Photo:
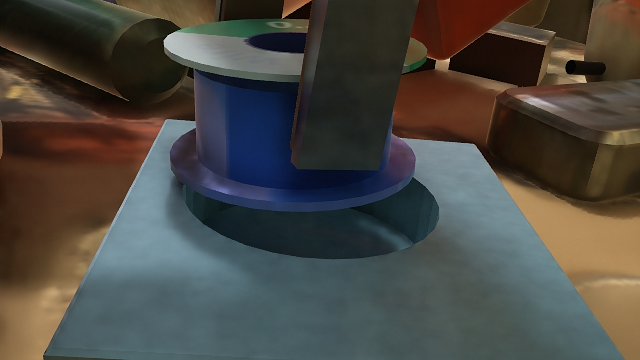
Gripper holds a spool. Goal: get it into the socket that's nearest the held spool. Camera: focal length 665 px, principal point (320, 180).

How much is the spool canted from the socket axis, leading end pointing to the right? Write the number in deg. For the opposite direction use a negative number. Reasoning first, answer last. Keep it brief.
Leading end at (293, 158)
20 mm back along its center line: (295, 74)
If it were straight, that would be at (301, 74)
The difference has a component of 5.4 px to the left
At about 4.52 px/mm, that's 5.4 / 4.52 = 1.2 mm
Its upper end leans asin(1.2 / 20) = 3° that way, so its leading end points to the right
Answer: 3
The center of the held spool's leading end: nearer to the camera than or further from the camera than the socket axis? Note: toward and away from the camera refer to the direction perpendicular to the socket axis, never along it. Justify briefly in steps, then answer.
Leading end at (293, 158), socket at (312, 192)
Gap along the axis ≈ 6.1 mm
Pushed straight in, it lands at (291, 181)
Its miss has a component of 8.8 px further from the camera
Scale that way ≈ 1.79 px/mm
Offset = 8.8 / 1.79 = 4.9 mm
Answer: further
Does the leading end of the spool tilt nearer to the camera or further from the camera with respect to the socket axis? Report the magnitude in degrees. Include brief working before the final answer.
Leading end at (293, 158)
20 mm back along its center line: (295, 74)
If it were straight, that would be at (301, 74)
The difference has a component of 0.2 px further from the camera
At about 1.19 px/mm, that's 0.2 / 1.19 = 0.2 mm
Its upper end leans asin(0.2 / 20) = 1° that way, so its leading end points nearer to the camera
Answer: nearer, 1 degree
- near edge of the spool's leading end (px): (286, 211)
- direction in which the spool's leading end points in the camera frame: [-0.04, 0.92, 0.40]
